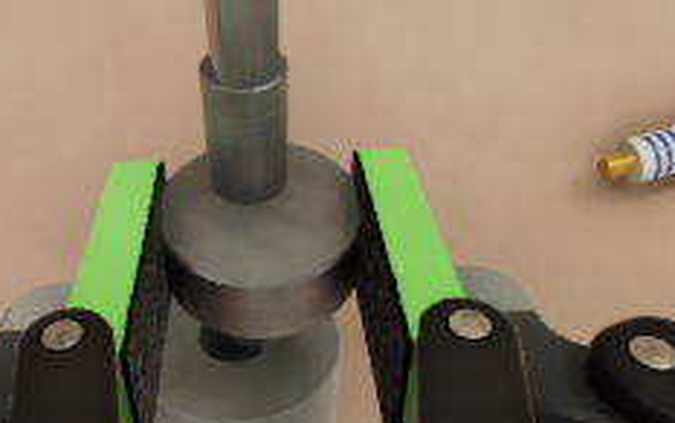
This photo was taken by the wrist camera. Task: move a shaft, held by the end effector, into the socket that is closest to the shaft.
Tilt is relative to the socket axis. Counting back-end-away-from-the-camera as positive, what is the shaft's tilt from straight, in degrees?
-10 degrees

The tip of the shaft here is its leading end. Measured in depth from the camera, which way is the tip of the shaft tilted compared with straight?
Away from the camera

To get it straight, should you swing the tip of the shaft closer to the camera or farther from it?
closer

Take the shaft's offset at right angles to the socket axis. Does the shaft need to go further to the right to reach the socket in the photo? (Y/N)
N
